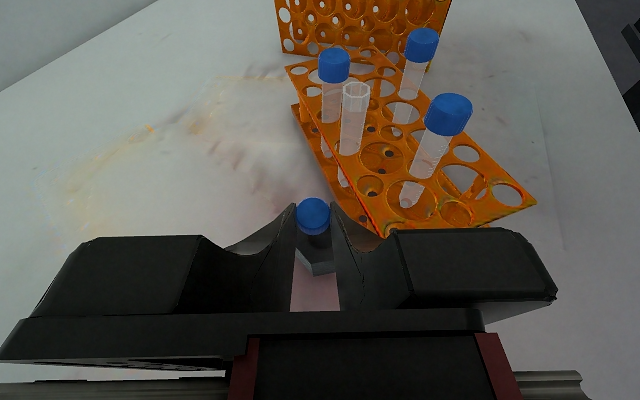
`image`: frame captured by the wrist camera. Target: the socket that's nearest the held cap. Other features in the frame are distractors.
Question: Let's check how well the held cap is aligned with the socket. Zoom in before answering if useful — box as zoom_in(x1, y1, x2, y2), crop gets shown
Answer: zoom_in(270, 190, 370, 290)
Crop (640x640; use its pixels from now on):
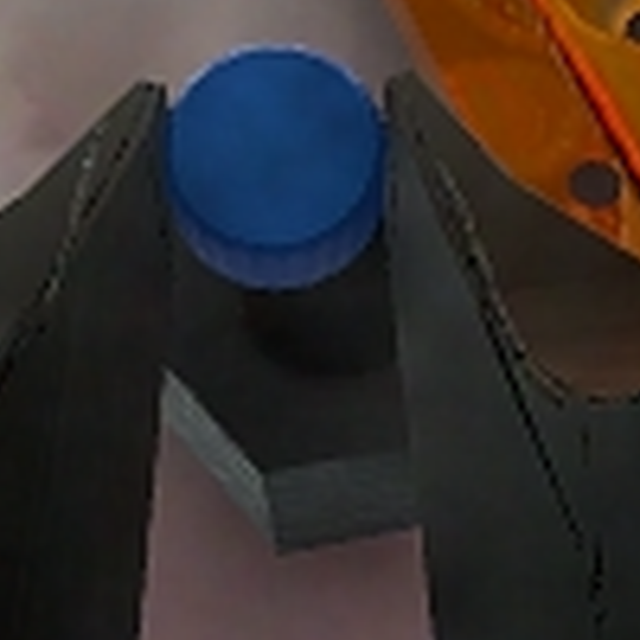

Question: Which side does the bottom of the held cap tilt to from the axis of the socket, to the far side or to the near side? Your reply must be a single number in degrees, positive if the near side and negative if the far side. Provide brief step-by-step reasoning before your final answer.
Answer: If it were straight, the held cap would be seen about 29° from end-on
It's seen about 16° from end-on
Its upper end leans 29 - 16 = 13° to the near side, so its bottom points to the far side
So: -13
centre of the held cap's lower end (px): x=278, y=181
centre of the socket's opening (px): x=333, y=286
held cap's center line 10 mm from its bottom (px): x=274, y=152
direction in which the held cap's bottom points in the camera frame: [0.01, 0.34, 0.94]
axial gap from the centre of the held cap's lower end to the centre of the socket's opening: 25.2 mm
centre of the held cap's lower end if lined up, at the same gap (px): x=324, y=176
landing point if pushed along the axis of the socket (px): x=293, y=290
